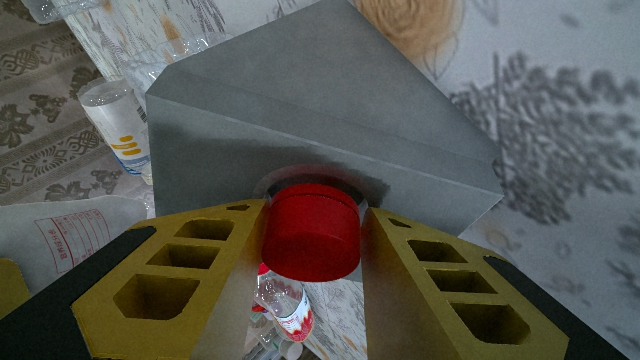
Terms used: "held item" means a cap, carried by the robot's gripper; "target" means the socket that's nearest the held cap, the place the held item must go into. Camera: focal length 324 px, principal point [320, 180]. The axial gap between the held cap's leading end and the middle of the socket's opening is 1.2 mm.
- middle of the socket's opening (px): [314, 211]
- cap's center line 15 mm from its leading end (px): [309, 255]
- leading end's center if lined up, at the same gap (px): [314, 214]
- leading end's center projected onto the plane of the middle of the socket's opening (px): [313, 211]
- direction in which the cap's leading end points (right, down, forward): [0.06, -0.73, 0.68]
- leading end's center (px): [313, 214]
